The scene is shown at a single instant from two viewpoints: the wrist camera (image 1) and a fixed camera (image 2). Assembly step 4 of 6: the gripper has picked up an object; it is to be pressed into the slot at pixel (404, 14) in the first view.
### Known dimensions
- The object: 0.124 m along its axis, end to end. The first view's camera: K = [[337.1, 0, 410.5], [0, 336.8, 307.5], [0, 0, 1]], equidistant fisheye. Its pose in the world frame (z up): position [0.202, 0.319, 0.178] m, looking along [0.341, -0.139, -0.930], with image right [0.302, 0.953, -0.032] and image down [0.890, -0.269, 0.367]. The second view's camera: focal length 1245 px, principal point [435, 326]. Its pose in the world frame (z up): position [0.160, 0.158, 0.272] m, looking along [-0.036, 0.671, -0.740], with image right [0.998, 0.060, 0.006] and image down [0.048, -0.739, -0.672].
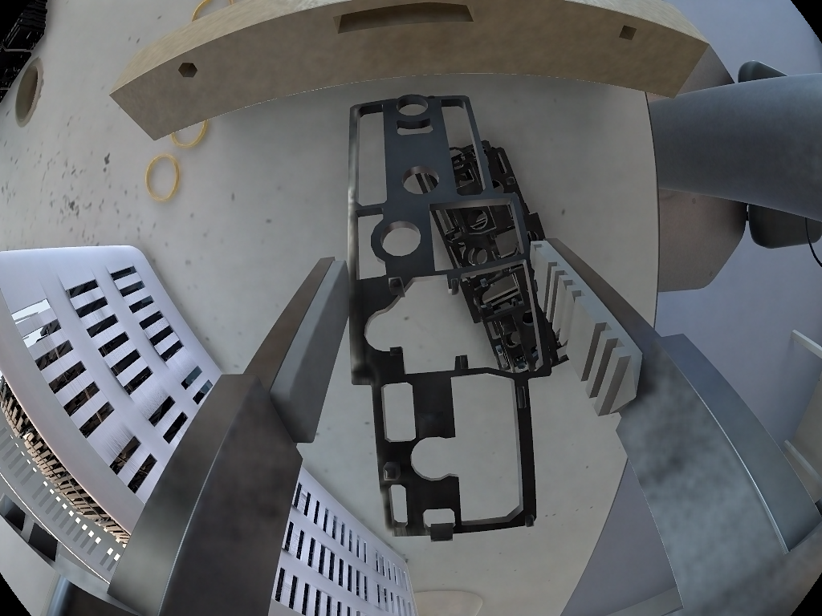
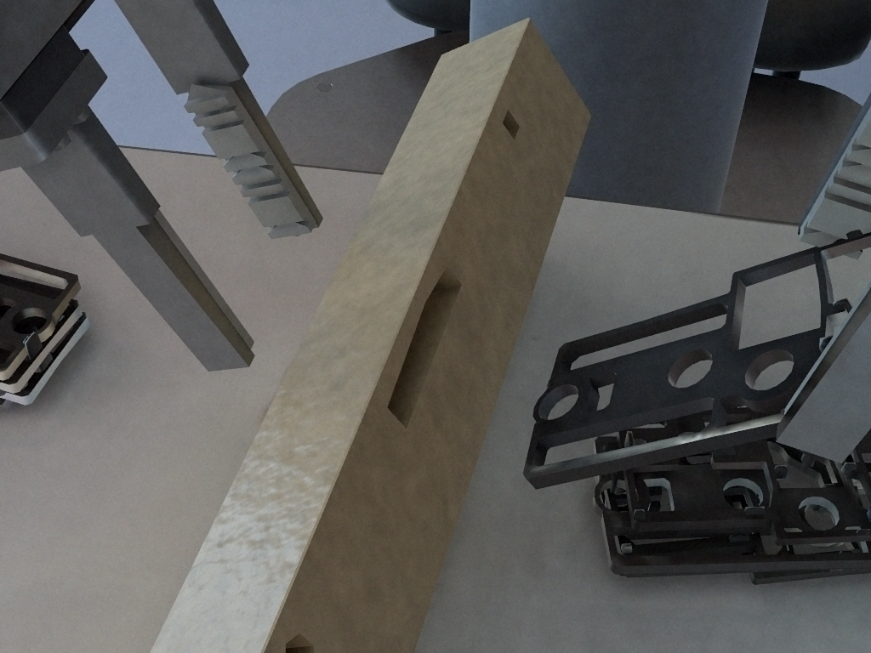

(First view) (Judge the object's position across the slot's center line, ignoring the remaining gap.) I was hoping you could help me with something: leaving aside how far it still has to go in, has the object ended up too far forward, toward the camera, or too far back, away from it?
back
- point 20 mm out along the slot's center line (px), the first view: [407, 45]
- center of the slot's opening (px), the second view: [425, 340]
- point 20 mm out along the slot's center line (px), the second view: [504, 319]
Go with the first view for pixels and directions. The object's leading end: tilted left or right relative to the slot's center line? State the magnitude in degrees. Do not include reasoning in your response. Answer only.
left, 1 degree
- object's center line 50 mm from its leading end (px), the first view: [422, 223]
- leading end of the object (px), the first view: [408, 98]
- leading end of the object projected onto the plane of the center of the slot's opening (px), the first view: [406, 77]
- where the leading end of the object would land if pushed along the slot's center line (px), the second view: [490, 425]
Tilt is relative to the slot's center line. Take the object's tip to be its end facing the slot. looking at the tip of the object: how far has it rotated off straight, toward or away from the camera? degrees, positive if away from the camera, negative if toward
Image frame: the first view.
+2°
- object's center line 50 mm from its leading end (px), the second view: [754, 359]
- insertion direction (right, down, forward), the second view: [-0.79, 0.22, 0.57]
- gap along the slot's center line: 12 mm
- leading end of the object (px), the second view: [537, 416]
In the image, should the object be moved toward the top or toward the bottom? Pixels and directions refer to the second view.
Top
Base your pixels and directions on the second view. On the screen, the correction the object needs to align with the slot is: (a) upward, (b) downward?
(a) upward
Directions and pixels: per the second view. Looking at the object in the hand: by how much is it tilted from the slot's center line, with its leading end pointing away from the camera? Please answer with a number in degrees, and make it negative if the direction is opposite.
0
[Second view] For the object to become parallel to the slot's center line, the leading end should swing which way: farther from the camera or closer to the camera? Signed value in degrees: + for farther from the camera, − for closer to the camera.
0
